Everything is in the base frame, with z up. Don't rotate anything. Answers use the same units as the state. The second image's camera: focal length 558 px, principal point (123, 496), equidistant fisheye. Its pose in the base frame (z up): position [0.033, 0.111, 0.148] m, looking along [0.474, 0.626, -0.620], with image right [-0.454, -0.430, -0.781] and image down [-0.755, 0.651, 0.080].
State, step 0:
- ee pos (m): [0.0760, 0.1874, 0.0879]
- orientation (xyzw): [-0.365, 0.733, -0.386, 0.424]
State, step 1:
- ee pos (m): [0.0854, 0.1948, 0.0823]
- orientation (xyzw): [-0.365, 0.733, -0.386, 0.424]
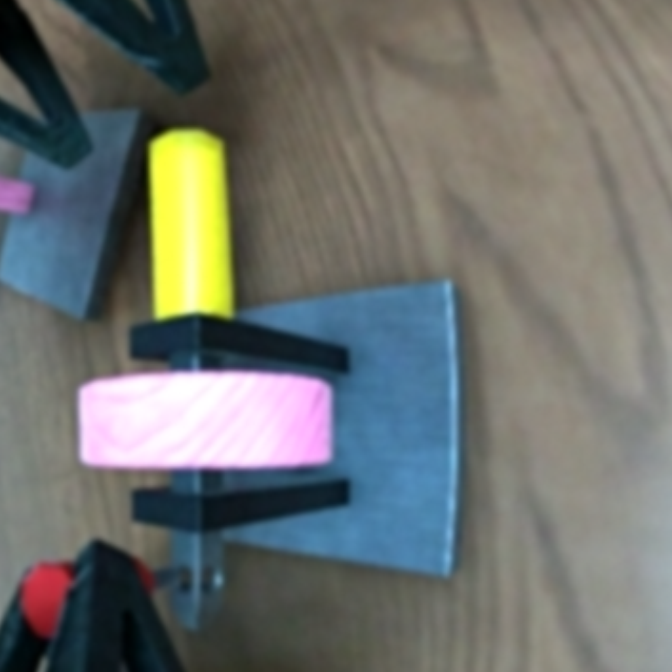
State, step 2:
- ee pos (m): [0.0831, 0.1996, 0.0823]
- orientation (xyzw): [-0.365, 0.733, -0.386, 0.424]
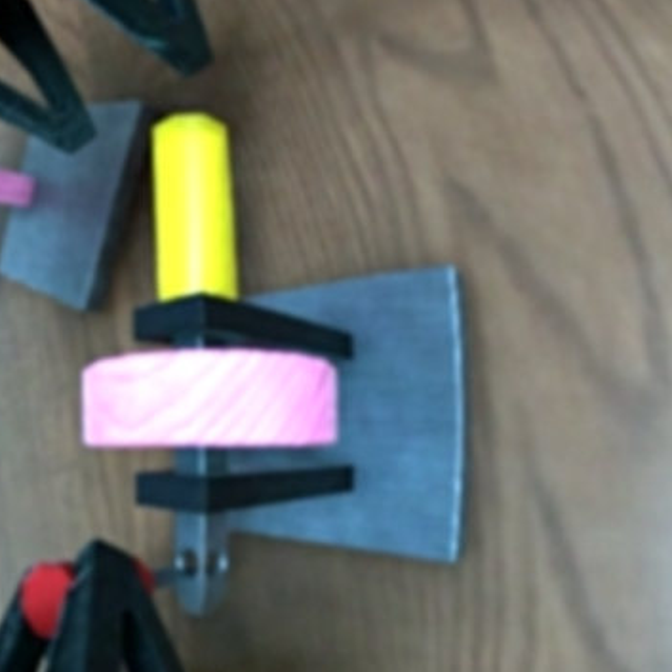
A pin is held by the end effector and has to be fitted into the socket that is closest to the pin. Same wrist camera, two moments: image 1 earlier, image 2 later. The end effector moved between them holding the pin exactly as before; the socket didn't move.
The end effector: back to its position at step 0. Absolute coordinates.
[0.0760, 0.1874, 0.0879]

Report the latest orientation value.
[-0.365, 0.733, -0.386, 0.424]

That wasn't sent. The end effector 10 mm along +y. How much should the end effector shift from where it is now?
[0.0000, 0.0100, 0.0000]
